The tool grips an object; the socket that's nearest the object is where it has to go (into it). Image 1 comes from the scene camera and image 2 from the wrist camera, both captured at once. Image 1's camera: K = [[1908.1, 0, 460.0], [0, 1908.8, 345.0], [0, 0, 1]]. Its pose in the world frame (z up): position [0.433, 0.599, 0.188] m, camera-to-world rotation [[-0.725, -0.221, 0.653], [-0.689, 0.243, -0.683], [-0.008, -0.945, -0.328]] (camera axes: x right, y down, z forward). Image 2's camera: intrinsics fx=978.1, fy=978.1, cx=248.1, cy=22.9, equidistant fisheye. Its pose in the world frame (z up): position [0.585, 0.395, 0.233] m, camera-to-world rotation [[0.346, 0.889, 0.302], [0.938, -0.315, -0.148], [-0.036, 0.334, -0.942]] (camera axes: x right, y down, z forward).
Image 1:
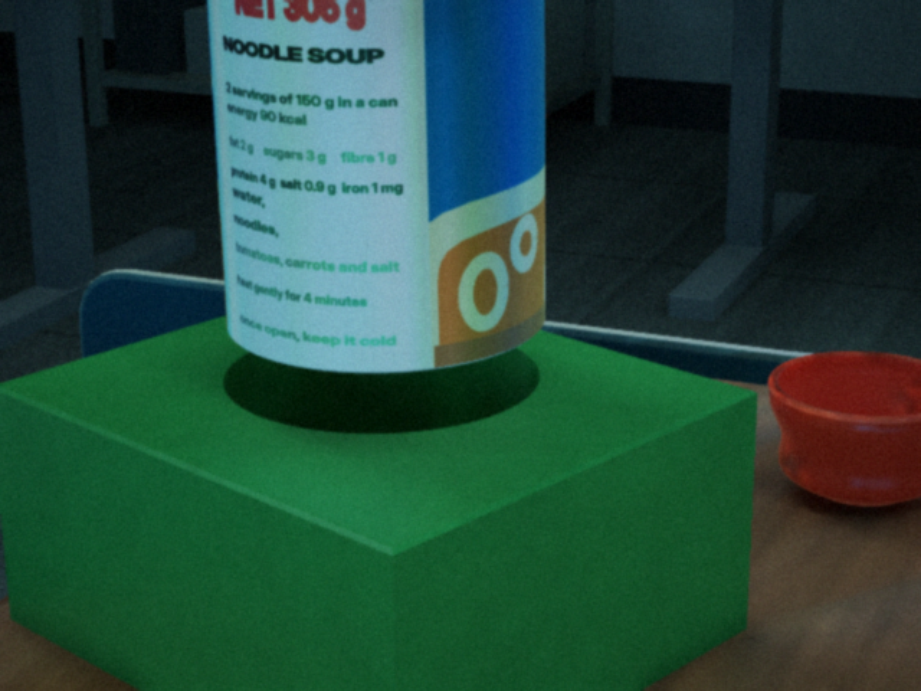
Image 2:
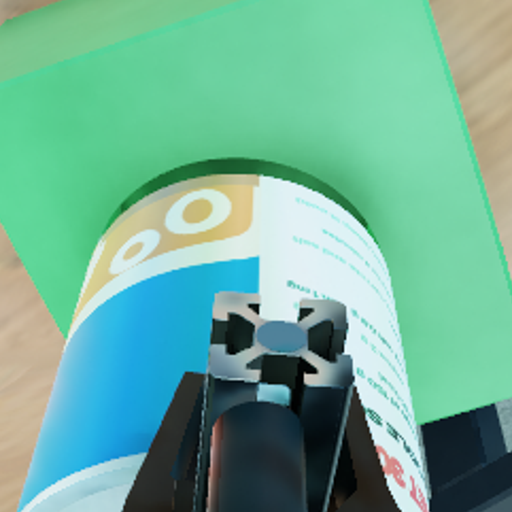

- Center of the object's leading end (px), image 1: (386, 319)
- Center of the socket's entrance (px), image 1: (381, 375)
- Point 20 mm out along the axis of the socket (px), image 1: (379, 282)
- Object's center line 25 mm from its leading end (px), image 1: (382, 199)
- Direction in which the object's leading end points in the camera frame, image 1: [0.02, 0.94, 0.33]
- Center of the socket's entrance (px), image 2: (238, 286)
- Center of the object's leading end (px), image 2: (237, 307)
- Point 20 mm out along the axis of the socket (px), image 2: (234, 341)
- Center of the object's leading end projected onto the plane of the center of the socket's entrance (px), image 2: (240, 271)
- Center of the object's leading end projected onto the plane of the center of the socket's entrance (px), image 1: (387, 381)

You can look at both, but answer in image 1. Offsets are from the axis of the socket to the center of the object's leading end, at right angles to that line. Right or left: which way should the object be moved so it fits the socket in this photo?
left

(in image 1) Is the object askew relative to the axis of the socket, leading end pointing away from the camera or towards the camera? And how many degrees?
0°

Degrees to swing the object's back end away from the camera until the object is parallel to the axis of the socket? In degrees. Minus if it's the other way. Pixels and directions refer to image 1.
0

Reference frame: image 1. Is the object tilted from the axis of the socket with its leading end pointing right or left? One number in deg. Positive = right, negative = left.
1

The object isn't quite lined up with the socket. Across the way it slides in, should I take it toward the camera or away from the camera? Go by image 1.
away

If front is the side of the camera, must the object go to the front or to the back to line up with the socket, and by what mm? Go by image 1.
To the back, 4.0 mm.

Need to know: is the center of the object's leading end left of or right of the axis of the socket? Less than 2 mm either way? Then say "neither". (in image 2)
neither
